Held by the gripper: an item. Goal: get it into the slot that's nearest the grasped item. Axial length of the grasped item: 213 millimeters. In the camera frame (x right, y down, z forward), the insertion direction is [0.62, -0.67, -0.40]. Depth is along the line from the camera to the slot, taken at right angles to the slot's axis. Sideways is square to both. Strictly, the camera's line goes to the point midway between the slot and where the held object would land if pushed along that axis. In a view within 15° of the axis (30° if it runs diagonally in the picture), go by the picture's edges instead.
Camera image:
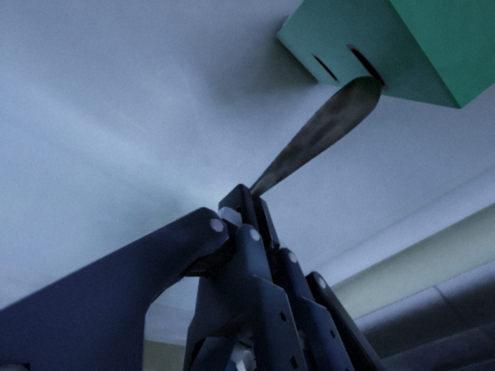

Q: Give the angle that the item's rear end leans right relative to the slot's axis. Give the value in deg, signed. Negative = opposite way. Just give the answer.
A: -5
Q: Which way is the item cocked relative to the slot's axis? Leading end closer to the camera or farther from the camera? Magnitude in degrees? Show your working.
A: If it were straight, the item would be seen about 73° from end-on
It's seen about 67° from end-on
Its rear end leans 73 - 67 = 6° closer to the camera, so its leading end points farther from the camera
So: 6° farther
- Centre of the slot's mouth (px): (369, 68)
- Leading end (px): (379, 81)
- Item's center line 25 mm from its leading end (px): (335, 120)
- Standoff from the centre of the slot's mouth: 2.1 mm
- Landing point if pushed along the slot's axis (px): (383, 77)
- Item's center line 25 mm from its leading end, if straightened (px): (337, 123)
